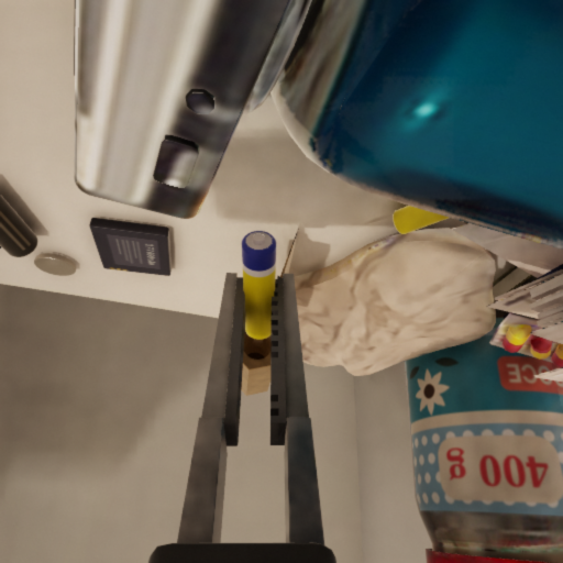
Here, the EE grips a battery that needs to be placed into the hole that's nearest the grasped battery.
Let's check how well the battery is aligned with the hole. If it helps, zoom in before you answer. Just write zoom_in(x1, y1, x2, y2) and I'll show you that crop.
zoom_in(210, 260, 340, 390)
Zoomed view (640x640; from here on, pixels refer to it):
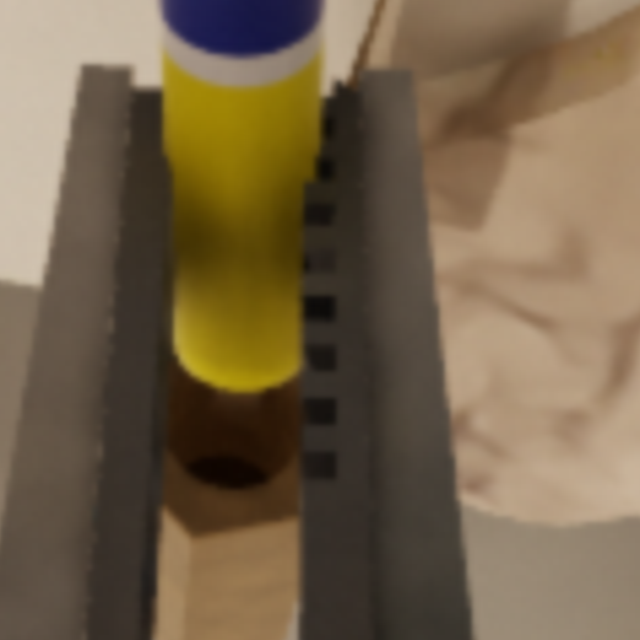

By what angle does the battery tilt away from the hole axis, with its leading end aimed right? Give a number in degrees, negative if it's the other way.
5

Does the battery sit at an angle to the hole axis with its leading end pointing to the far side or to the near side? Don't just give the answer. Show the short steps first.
Leading end at [244, 342]
30 mm back along its center line: [241, 58]
If it were straight, that would be at [268, 173]
The difference has a component of 120.1 px to the far side
At about 14.28 px/mm, that's 120.1 / 14.28 = 8.4 mm
Its tail end leans asin(8.4 / 30) = 16° that way, so its leading end points to the near side
=> near side

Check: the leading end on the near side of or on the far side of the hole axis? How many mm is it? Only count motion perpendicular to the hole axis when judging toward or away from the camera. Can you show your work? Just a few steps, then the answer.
Leading end at [244, 342], hole at [233, 420]
Gap along the axis ≈ 11.7 mm
Pushed straight in, it lands at [237, 394]
Its miss has a component of 27.0 px to the far side
Scale that way ≈ 12.22 px/mm
Offset = 27.0 / 12.22 = 2.2 mm
=> 2.2 mm to the far side
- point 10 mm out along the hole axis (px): [239, 378]
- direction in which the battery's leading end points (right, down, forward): [-0.03, 0.68, 0.73]
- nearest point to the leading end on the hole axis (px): [240, 370]
